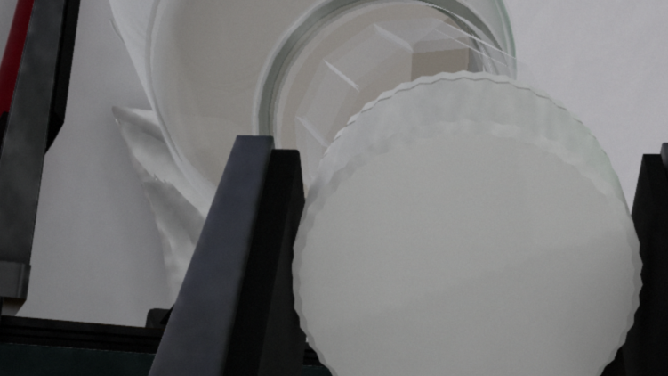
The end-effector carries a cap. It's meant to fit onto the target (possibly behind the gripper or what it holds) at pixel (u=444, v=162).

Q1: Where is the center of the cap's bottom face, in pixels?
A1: (464,218)
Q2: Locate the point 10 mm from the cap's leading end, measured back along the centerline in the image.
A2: (465,254)
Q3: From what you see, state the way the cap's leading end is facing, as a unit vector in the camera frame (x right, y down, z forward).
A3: [0.01, -0.42, 0.91]
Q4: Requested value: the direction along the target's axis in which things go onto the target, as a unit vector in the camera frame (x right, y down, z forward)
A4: [-0.36, -0.34, 0.87]
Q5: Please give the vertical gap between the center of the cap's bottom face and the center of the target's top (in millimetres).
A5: 7.8
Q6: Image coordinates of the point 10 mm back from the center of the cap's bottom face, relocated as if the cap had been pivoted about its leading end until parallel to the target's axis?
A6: (496,247)
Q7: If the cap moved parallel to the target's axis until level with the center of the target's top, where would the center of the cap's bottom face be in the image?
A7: (442,198)
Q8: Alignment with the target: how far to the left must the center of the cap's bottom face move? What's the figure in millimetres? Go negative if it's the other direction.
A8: -0.3
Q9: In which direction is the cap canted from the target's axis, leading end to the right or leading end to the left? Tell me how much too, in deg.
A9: 21 deg right
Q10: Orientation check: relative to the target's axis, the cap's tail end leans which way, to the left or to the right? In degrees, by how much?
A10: 21 deg left
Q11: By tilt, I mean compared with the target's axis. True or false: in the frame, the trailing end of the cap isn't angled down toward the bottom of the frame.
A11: False
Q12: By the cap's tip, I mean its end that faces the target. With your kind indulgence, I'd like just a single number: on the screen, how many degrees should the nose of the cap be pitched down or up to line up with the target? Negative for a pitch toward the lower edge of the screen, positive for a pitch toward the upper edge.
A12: -4°
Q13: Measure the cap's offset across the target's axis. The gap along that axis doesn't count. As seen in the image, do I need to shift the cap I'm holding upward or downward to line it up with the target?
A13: upward
